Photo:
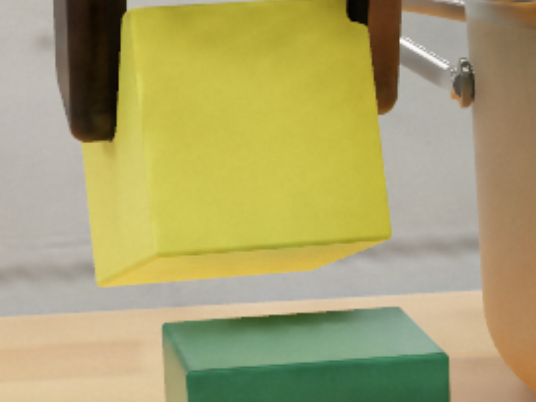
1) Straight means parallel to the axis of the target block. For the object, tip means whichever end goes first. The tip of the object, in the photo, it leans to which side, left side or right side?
right
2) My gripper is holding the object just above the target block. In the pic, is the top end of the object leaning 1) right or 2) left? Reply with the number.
2
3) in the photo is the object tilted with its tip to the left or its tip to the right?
right
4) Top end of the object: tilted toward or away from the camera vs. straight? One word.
away
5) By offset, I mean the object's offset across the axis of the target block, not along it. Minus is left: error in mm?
-6.5 mm
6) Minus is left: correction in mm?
6.5 mm
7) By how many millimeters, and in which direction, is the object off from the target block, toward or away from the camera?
16.4 mm away from the camera
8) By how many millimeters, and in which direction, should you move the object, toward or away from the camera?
16.4 mm toward the camera
